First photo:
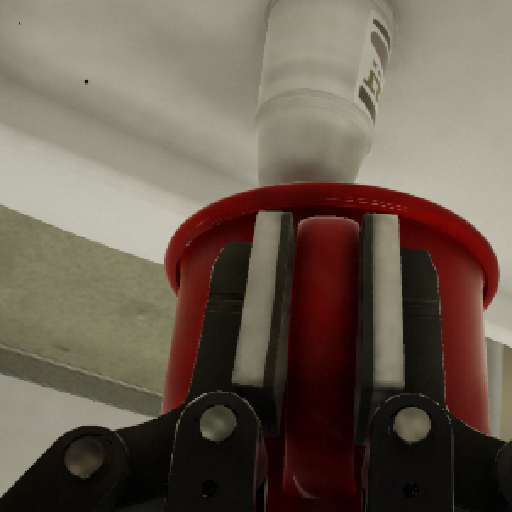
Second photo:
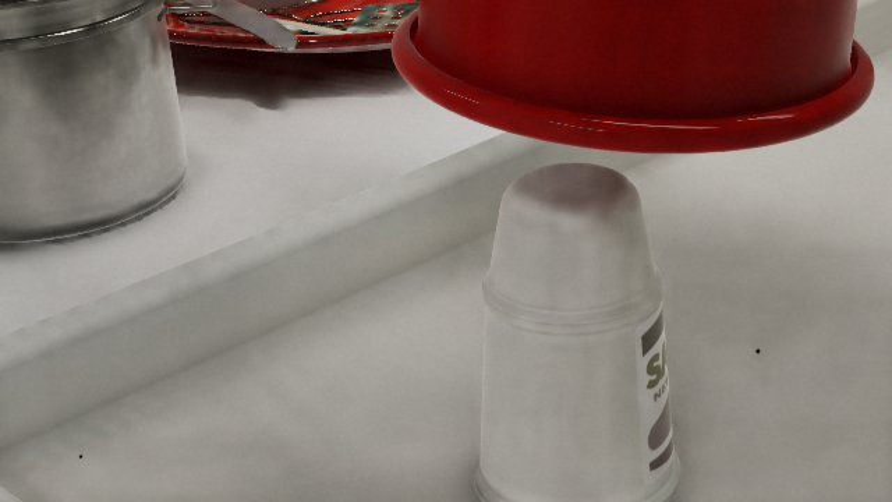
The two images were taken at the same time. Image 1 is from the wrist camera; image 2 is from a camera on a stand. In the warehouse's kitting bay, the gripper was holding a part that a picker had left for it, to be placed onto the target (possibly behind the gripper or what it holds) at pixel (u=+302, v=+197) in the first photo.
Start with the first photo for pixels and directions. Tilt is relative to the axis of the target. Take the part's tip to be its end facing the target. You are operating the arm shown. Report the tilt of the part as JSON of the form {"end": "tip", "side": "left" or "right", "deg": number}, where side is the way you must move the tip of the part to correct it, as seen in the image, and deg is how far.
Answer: {"end": "tip", "side": "right", "deg": 5}
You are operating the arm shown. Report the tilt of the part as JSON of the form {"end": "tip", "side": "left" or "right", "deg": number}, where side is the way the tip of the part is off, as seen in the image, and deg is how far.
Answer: {"end": "tip", "side": "left", "deg": 5}
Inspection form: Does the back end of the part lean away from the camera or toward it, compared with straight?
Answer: The back end leans 2° toward the camera.
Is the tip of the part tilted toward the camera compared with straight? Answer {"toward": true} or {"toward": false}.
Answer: {"toward": false}
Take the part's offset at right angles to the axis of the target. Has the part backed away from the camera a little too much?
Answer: No
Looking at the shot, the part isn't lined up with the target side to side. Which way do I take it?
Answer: Left
